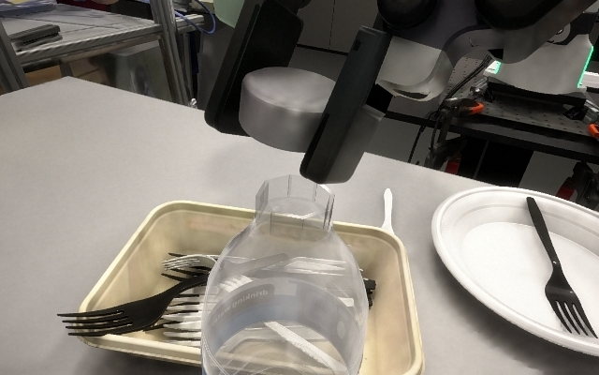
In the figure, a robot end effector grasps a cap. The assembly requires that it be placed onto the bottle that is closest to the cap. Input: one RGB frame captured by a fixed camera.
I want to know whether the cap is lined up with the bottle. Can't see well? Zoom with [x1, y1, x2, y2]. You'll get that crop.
[200, 20, 430, 250]
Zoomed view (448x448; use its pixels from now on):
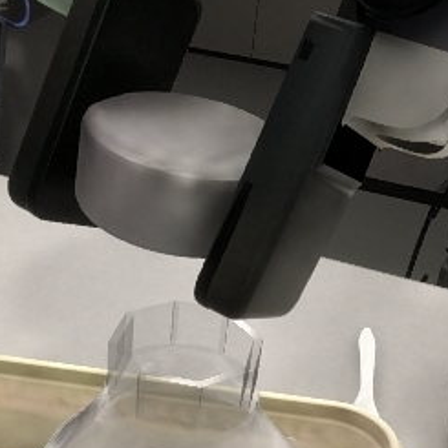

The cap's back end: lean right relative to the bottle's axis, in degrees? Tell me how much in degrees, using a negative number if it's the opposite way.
6

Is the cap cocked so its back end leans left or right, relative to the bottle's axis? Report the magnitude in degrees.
right, 6 degrees

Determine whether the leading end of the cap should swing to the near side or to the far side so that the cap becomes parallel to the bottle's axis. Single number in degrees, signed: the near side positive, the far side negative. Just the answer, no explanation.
3

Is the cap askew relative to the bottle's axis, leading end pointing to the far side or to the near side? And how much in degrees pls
far side, 3 degrees

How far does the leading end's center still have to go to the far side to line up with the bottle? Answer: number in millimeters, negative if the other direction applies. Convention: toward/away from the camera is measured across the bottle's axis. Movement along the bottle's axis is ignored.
-3.8

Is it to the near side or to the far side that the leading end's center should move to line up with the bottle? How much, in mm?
near side, 3.8 mm

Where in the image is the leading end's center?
(176, 207)

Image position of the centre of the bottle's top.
(187, 340)

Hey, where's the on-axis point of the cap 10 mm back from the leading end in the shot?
(188, 143)

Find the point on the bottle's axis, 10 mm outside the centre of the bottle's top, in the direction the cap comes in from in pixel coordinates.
(192, 284)

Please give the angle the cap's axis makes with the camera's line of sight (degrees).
63 degrees

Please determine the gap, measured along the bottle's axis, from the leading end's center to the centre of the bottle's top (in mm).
20.4 mm

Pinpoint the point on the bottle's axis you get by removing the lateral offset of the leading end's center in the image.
(198, 220)

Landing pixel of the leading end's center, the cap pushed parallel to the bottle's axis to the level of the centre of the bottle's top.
(168, 325)
